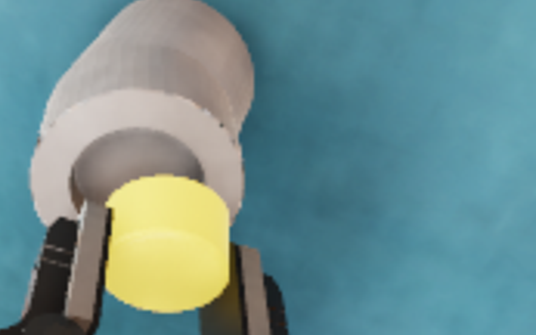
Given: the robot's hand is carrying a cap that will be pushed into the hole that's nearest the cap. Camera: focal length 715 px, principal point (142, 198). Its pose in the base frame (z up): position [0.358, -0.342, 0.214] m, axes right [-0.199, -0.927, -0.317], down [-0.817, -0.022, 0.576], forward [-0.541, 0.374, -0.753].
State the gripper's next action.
Swing the cap's rear end 3° right and 13° closer to the camera, pivoting on its leading end. Move the cap 7.5 mm left. Then slide it straight in.
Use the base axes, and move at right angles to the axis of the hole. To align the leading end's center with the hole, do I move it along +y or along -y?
+y
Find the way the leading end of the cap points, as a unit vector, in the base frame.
[0.21, 0.21, -0.95]
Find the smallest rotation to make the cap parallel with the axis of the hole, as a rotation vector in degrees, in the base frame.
[6, 11, 4]
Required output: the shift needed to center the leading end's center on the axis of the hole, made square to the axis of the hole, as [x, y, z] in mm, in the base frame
[-0.5, 7.3, 2.4]
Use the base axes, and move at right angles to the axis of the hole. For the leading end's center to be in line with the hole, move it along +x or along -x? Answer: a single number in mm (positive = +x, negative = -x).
-0.5
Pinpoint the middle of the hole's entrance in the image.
(137, 188)
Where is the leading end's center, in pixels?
(166, 220)
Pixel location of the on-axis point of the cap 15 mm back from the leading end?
(163, 268)
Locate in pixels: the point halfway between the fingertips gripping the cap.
(159, 269)
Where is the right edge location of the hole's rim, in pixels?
(205, 188)
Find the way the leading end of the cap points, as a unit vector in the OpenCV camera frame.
[0.07, -0.72, 0.69]
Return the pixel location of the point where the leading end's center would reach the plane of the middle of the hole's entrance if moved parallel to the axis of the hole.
(165, 182)
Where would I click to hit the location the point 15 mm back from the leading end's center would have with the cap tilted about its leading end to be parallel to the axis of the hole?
(167, 258)
